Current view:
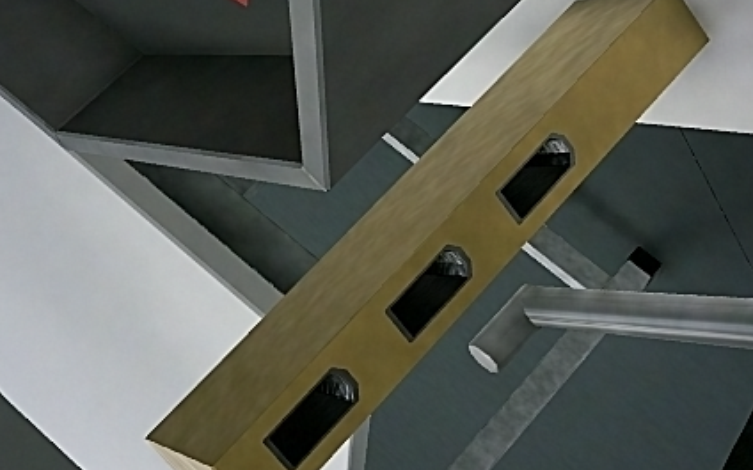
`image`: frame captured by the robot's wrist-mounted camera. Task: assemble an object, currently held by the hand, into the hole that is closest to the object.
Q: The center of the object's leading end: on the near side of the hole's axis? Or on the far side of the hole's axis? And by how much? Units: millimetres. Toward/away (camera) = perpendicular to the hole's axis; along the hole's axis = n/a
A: far side, 4.4 mm
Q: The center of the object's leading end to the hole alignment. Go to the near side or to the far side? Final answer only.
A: near side
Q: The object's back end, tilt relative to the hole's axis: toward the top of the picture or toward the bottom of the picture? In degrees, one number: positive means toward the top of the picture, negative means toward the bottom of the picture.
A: +1
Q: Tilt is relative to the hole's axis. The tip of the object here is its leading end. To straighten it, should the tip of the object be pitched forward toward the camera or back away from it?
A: The tip should be pitched forward toward the camera.
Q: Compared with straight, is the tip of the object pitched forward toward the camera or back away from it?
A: The tip is pitched back away from the camera.
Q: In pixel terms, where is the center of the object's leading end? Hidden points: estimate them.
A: (505, 324)
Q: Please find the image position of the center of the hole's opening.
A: (432, 290)
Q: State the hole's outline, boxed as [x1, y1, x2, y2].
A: [393, 250, 466, 336]
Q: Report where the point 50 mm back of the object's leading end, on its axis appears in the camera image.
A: (658, 342)
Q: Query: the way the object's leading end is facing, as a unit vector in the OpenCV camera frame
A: [-0.42, 0.06, 0.91]
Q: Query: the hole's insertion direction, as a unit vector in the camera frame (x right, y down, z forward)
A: [-0.50, 0.03, 0.86]
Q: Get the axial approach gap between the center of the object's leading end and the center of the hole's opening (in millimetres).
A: 20.4 mm
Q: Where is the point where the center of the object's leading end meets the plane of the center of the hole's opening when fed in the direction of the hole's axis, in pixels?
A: (448, 316)
